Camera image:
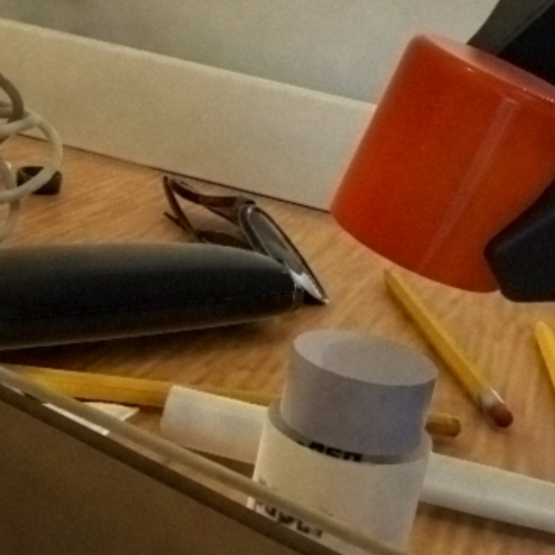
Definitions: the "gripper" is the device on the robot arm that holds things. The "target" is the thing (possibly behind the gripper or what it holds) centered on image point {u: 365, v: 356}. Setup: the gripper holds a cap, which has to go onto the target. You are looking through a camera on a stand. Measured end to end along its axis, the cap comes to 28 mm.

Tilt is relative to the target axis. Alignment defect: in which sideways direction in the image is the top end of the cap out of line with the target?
Right

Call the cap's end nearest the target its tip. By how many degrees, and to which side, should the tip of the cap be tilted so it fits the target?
13° to the right

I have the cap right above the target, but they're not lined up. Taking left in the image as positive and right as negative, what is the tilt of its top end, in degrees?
-13°

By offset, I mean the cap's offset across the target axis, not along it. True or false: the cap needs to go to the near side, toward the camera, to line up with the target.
False

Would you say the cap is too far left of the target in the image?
No
